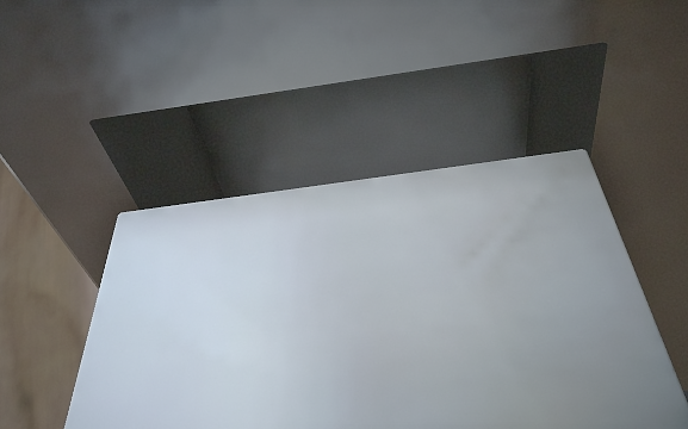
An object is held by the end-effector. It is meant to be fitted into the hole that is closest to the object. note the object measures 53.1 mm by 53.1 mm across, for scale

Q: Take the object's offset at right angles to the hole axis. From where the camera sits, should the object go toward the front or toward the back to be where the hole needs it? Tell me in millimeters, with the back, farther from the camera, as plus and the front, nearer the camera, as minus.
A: -9 mm
